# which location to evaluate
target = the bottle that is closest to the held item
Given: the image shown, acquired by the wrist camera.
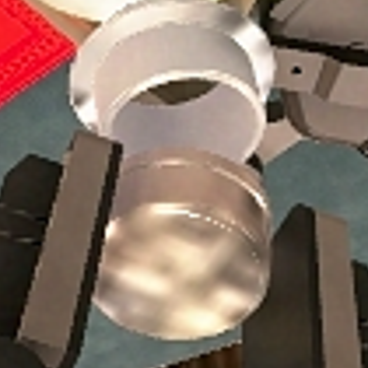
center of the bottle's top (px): (183, 134)
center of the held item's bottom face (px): (179, 219)
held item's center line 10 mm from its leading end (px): (175, 266)
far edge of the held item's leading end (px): (188, 284)
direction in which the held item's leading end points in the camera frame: [0.04, -0.57, 0.82]
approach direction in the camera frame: [-0.14, -0.69, 0.71]
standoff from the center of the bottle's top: 5.4 mm
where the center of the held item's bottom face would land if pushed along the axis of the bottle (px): (174, 191)

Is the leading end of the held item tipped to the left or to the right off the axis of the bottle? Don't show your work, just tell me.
right

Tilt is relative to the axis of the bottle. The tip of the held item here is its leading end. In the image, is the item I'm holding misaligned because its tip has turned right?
Yes

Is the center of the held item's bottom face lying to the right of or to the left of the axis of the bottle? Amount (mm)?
2.8 mm left

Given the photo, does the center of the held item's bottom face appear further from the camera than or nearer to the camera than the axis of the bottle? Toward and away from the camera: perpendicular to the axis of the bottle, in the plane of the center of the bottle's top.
further

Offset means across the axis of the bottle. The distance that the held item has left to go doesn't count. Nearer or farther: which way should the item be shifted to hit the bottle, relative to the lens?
Nearer

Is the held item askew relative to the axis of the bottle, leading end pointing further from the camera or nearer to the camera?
further

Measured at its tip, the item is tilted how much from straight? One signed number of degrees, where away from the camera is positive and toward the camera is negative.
+11°
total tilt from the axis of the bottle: 14°
